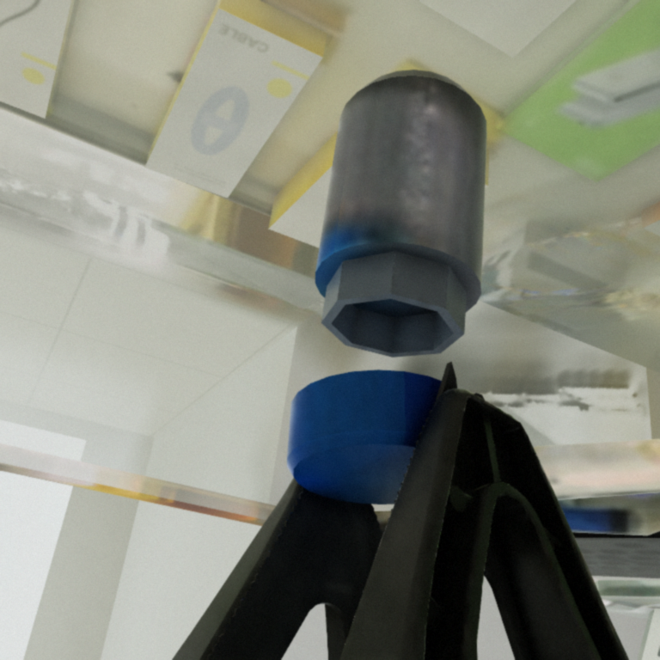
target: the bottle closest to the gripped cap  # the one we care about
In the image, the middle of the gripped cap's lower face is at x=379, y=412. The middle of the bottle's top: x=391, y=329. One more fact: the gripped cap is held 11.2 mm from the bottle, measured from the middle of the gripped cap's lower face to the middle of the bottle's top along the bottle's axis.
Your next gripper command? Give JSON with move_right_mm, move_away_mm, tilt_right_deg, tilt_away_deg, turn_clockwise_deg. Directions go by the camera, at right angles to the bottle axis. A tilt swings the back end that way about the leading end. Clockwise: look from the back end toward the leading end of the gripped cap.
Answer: {"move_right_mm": 0.5, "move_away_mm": -4.9, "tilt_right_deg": -5, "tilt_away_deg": 6, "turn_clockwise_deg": 0}

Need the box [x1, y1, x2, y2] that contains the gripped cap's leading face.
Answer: [291, 369, 470, 446]

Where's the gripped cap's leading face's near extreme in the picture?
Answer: x=382, y=369

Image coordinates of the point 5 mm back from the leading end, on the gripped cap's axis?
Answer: x=379, y=444

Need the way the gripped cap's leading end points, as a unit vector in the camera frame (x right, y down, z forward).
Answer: [0.04, -0.85, 0.52]

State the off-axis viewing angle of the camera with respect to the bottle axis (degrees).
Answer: 64

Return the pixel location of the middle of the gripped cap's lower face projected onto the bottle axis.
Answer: x=384, y=401

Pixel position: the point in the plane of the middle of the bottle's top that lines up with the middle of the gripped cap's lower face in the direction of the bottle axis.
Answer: x=386, y=342

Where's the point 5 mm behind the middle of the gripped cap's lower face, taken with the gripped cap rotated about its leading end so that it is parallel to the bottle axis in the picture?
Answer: x=376, y=445

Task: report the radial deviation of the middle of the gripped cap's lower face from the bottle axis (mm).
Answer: 4.9
